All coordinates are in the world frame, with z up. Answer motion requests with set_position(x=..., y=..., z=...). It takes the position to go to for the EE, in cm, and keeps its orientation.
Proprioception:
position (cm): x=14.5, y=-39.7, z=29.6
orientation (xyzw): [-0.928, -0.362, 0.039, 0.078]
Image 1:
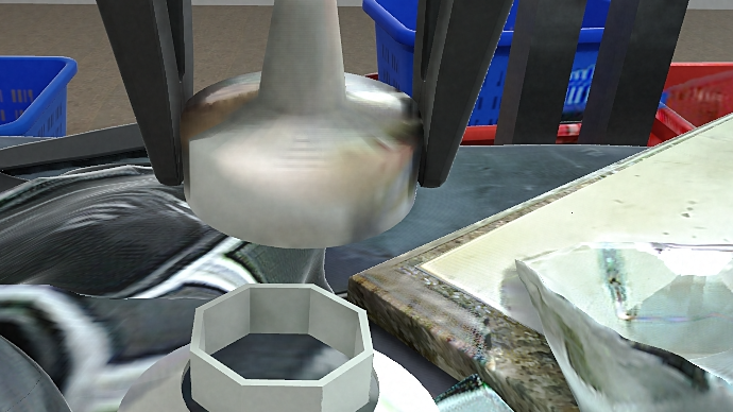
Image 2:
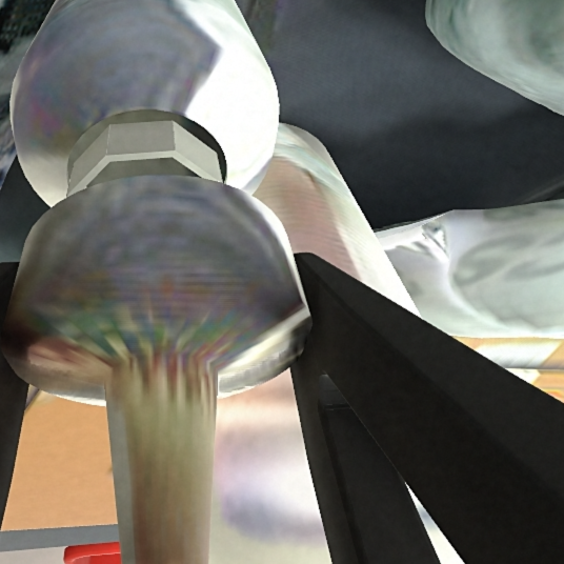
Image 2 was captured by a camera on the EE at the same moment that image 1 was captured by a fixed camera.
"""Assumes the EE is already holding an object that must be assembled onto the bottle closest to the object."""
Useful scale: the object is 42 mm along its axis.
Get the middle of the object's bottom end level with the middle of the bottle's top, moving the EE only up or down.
set_position(x=14.5, y=-39.7, z=27.5)
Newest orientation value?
[-0.928, -0.362, 0.039, 0.078]
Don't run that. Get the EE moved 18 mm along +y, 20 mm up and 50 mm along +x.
set_position(x=19.5, y=-37.9, z=31.6)
